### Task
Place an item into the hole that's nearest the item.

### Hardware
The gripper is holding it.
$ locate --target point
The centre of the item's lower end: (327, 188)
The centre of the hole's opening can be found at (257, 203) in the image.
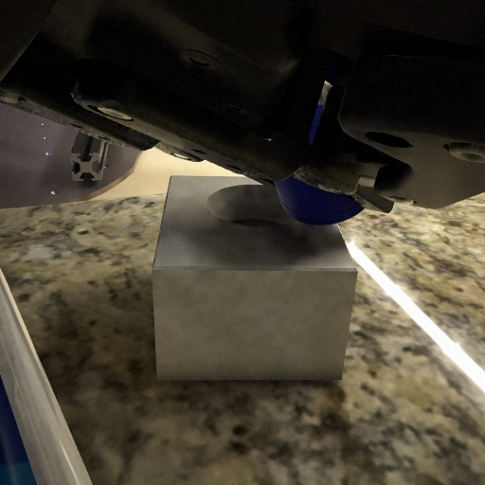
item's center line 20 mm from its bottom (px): (315, 139)
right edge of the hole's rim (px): (308, 207)
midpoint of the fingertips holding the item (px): (333, 166)
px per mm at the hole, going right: 3.1
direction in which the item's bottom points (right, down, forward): [0.28, 0.62, 0.73]
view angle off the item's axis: 45°
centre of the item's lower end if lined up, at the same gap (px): (258, 179)
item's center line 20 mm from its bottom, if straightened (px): (335, 124)
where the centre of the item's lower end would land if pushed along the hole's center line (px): (325, 213)
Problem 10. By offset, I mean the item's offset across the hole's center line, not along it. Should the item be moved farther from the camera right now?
Yes
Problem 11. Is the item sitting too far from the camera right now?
No
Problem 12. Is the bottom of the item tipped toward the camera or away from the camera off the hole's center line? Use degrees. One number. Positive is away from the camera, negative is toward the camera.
+23
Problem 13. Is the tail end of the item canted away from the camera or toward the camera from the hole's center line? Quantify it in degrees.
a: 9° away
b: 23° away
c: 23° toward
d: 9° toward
c
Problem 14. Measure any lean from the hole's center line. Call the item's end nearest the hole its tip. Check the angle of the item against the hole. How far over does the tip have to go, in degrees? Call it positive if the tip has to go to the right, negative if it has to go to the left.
-16°
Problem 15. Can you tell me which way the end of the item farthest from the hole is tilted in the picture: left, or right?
Left
